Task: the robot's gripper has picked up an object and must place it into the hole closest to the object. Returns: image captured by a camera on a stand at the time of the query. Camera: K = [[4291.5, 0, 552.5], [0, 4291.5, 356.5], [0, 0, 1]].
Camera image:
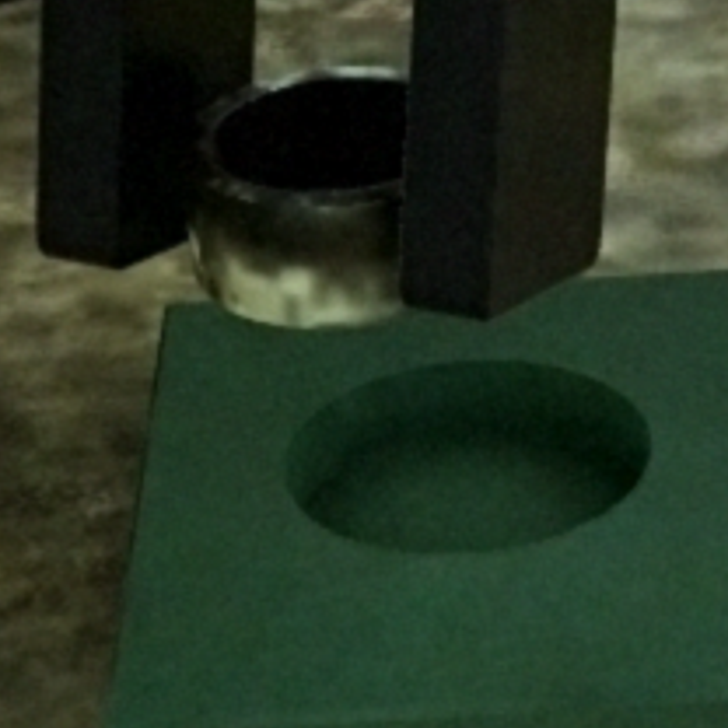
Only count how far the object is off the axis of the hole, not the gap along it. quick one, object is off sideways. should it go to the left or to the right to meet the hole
to the right

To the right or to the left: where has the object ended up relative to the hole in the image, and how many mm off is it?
To the left, 8.1 mm

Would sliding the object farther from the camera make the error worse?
No

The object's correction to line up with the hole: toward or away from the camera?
Away
